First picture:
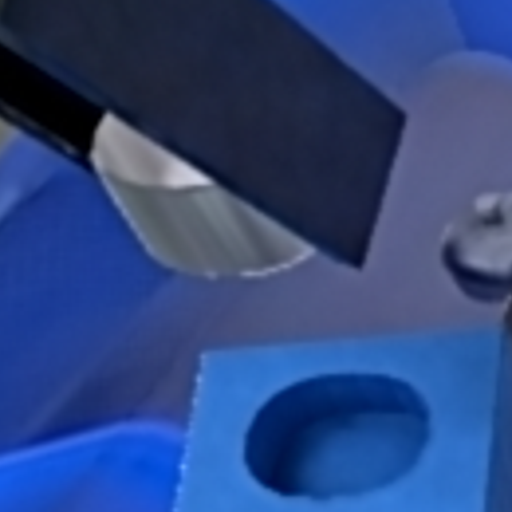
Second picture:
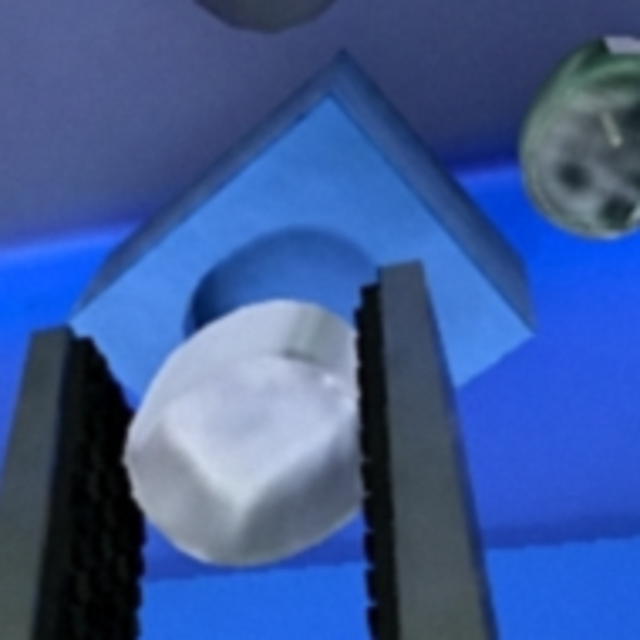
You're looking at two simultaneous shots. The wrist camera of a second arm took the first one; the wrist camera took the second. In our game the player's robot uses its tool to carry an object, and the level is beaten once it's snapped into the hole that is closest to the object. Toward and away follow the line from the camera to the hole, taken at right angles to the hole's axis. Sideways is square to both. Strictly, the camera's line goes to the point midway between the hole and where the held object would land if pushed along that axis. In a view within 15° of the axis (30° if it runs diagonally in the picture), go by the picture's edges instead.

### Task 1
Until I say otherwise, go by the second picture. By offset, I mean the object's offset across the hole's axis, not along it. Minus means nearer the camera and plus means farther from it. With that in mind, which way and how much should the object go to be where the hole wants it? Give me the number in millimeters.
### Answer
+4.6 mm
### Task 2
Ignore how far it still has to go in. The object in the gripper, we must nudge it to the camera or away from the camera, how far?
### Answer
Away from the camera, 4.6 mm.
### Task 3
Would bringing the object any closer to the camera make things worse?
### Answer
Yes
